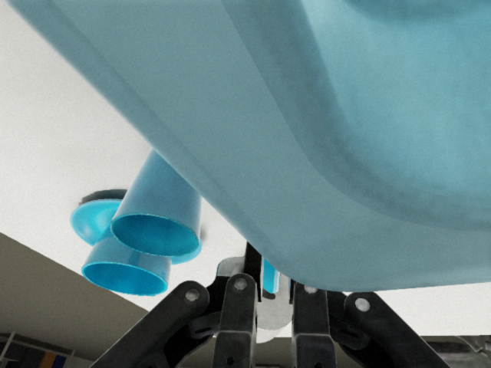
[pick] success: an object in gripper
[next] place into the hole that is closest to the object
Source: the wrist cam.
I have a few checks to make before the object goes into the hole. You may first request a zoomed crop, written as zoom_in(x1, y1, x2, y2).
zoom_in(230, 250, 330, 350)
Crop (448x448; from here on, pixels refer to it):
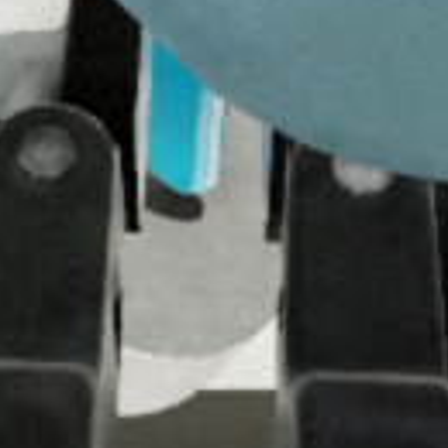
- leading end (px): (182, 186)
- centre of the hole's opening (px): (162, 196)
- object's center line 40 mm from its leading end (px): (188, 83)
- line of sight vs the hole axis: 22 degrees
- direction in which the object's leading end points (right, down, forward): [0.04, 0.63, 0.78]
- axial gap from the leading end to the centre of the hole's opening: 14.8 mm
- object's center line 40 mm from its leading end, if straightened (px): (245, 90)
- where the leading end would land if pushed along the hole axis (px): (163, 215)

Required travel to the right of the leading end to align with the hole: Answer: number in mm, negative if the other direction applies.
0.0

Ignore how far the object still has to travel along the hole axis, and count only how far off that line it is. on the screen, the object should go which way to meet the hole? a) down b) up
b

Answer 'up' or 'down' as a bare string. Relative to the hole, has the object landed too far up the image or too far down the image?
down

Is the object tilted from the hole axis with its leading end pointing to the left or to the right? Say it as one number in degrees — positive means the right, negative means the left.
11

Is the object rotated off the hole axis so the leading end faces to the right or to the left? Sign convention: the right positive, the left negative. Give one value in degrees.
11

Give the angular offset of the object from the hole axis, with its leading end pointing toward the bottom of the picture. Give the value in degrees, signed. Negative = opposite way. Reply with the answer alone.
1
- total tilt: 11 degrees
